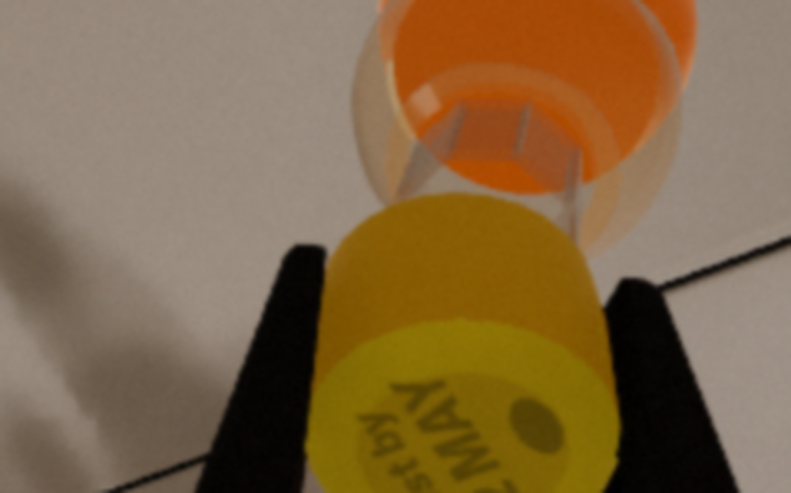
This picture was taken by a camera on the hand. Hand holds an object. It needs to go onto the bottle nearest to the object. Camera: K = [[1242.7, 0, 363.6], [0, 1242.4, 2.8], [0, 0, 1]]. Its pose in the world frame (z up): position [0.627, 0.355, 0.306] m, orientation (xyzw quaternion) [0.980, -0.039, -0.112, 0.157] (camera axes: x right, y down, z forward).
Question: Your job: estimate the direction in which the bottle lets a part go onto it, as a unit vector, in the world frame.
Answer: [0.00, 0.00, -1.00]
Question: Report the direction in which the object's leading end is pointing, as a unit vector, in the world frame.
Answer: [-0.15, 0.16, -0.98]
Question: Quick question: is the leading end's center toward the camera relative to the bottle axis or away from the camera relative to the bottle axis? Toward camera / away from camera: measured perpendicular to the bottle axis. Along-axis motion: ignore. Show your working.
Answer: Leading end at (456, 306), bottle at (485, 231)
Gap along the axis ≈ 25.3 mm
Pushed straight on, it lands at (486, 190)
Its miss has a component of 40.4 px toward the camera
Scale that way ≈ 7.42 px/mm
Offset = 40.4 / 7.42 = 5.4 mm
Answer: toward
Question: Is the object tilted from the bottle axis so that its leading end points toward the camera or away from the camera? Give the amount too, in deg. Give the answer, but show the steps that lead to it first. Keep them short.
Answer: Leading end at (456, 306)
10 mm back along its center line: (459, 378)
If it were straight, that would be at (441, 364)
The difference has a component of 9.9 px away from the camera
At about 9.07 px/mm, that's 9.9 / 9.07 = 1.1 mm
Its rear end leans asin(1.1 / 10) = 6° that way, so its leading end points toward the camera
Answer: toward, 6°
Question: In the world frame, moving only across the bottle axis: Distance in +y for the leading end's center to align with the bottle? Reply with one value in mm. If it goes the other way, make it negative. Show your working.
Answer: Move right ≈ 1.1 mm, along [0.96, -0.29, 0.00]
Move away from the camera ≈ 5.4 mm, along [-0.29, -0.96, 0.00]
y: 1.1 × -0.29 + 5.4 × -0.96 = -5.5 mm
Answer: -5.5
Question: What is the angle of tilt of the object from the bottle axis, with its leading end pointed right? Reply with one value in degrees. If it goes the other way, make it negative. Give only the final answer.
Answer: -11
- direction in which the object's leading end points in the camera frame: [0.04, -0.45, 0.89]
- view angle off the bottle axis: 30°
